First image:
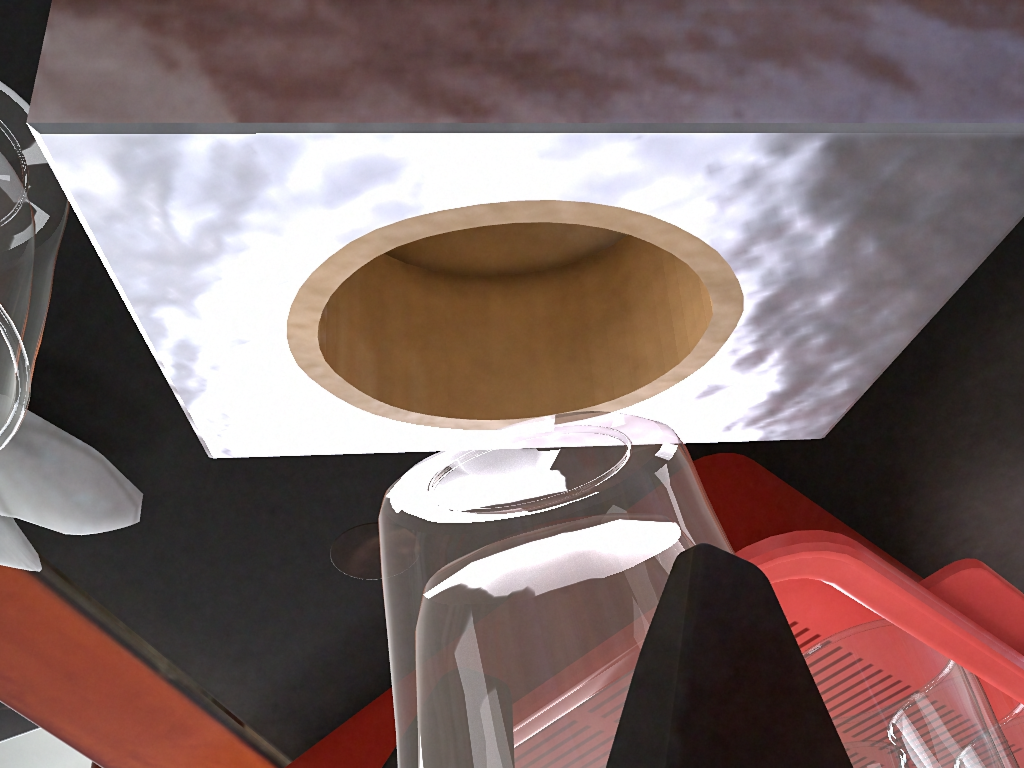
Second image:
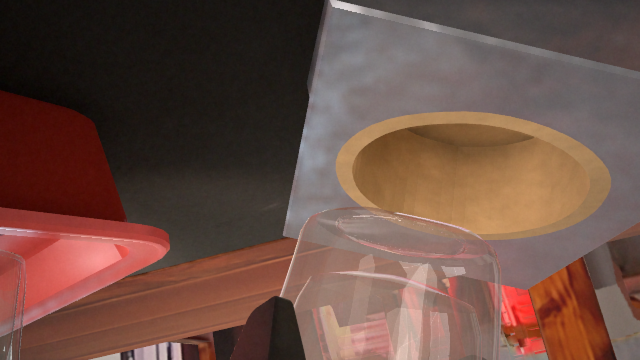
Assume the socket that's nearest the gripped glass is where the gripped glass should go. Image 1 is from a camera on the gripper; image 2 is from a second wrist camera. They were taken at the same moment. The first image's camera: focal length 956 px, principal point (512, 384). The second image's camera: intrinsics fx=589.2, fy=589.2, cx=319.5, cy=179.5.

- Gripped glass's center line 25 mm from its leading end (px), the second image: (382, 341)
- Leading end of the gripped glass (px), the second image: (401, 233)
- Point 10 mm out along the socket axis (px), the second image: (460, 224)
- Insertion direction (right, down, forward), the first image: [-0.07, -0.89, 0.45]
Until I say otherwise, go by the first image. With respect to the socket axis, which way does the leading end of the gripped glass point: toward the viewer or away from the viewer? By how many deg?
Toward, 2°
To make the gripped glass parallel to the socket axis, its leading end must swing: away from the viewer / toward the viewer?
Away
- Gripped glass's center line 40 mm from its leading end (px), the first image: (599, 749)
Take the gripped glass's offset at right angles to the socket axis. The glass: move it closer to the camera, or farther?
Closer
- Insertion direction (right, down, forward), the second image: [0.18, -0.87, 0.45]
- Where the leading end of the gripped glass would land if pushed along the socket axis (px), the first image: (526, 380)
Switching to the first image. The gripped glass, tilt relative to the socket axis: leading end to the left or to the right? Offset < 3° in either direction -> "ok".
Left
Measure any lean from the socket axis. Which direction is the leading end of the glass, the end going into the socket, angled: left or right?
left
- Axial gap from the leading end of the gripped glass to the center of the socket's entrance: 14.5 mm
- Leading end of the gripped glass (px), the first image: (533, 467)
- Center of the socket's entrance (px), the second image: (464, 187)
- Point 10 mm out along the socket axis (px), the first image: (520, 401)
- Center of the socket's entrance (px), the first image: (515, 338)
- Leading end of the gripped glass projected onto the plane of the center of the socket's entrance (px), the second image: (408, 180)
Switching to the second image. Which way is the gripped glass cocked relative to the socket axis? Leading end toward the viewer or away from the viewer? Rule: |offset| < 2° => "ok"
Toward
